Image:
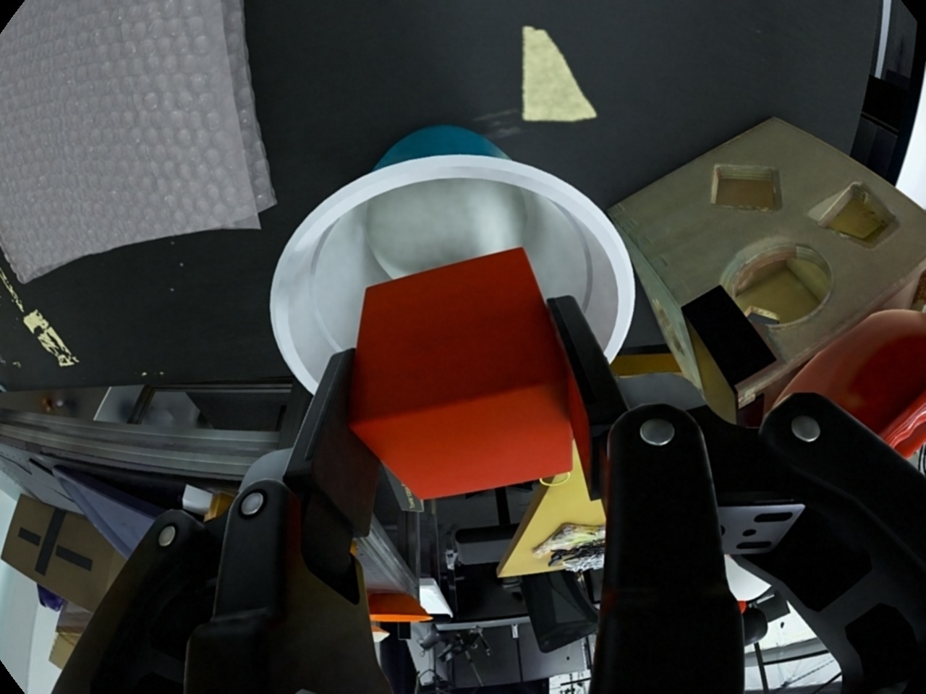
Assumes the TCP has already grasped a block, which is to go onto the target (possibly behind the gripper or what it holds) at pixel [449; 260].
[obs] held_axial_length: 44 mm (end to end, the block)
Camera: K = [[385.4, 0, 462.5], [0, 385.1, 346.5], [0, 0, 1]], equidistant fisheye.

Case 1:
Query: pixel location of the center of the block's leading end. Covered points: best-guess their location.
(462, 323)
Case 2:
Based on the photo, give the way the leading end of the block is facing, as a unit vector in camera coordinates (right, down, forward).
[-0.08, -0.72, 0.69]
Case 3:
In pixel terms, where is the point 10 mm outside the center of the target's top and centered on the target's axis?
(450, 276)
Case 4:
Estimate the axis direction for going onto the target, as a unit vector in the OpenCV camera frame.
[-0.07, -0.71, 0.70]
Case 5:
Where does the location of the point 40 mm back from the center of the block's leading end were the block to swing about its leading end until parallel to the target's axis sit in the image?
(474, 439)
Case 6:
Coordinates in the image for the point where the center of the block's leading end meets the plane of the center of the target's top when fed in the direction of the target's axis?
(456, 269)
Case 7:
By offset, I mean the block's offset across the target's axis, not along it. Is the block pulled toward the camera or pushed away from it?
pushed
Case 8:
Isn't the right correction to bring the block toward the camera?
Yes
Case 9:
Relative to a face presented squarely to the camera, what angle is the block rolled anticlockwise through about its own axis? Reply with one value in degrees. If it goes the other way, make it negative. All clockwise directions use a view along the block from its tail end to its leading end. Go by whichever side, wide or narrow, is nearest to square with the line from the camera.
+9
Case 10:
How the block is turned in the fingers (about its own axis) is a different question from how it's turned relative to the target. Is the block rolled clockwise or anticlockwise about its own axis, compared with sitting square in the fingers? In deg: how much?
Clockwise, 1°
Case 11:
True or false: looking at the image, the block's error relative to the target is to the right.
True
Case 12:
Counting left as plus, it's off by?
-2.0 mm
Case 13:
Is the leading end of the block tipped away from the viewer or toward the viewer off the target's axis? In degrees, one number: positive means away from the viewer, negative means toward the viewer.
-1
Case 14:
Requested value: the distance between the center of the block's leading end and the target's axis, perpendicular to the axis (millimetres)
4.6 mm
